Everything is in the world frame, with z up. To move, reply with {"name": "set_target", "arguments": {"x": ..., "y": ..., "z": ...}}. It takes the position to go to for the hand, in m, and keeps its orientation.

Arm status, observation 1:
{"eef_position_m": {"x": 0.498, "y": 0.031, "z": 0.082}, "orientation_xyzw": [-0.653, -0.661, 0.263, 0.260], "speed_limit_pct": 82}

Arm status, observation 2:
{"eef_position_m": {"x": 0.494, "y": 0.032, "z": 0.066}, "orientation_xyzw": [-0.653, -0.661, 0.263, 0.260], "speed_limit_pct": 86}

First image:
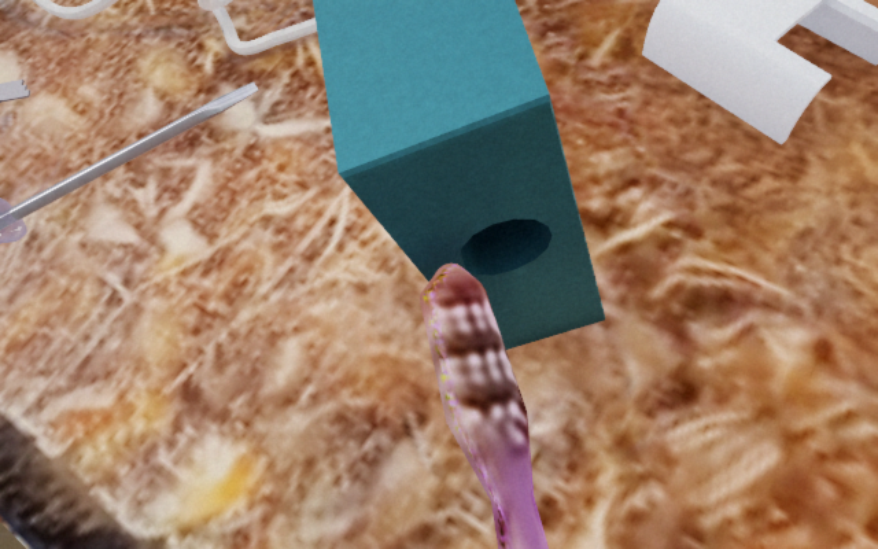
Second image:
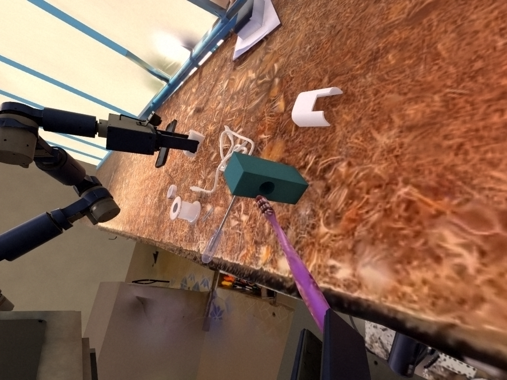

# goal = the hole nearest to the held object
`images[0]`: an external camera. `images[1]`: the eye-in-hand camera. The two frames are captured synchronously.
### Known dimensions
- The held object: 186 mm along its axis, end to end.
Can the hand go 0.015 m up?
{"name": "set_target", "arguments": {"x": 0.494, "y": 0.032, "z": 0.081}}
